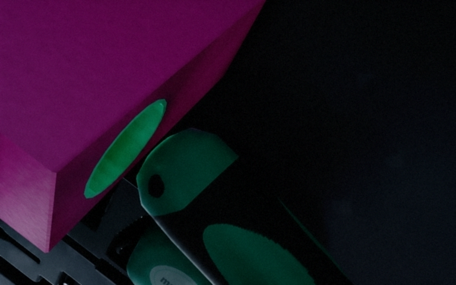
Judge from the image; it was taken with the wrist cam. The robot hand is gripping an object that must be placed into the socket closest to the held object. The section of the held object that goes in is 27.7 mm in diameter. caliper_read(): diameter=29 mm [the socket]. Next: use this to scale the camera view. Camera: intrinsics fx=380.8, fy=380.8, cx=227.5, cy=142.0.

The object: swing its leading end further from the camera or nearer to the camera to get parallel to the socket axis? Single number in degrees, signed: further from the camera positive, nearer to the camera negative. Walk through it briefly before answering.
Leading end at (159, 147)
30 mm back along its center line: (236, 230)
If it were straight, that would be at (249, 215)
The difference has a component of 0.2 px nearer to the camera
At about 0.5 px/mm, that's 0.2 / 0.5 = 0.4 mm
Its tail end leans asin(0.4 / 30) = 1° that way, so its leading end points further from the camera
Final answer: -1
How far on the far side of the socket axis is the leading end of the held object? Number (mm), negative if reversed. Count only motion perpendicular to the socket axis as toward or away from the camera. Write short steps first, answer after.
Leading end at (159, 147), socket at (128, 148)
Gap along the axis ≈ 6.0 mm
Pushed straight in, it lands at (141, 134)
Its miss has a component of 1.8 px further from the camera
Scale that way ≈ 0.83 px/mm
Offset = 1.8 / 0.83 = 2.2 mm
Final answer: 2.2
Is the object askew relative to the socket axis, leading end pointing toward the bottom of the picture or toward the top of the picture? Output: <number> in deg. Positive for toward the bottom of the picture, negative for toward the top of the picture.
-10
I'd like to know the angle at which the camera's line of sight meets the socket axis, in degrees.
77°
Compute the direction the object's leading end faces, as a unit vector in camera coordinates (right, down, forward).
[-0.69, -0.72, 0.06]
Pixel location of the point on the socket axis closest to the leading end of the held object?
(146, 162)
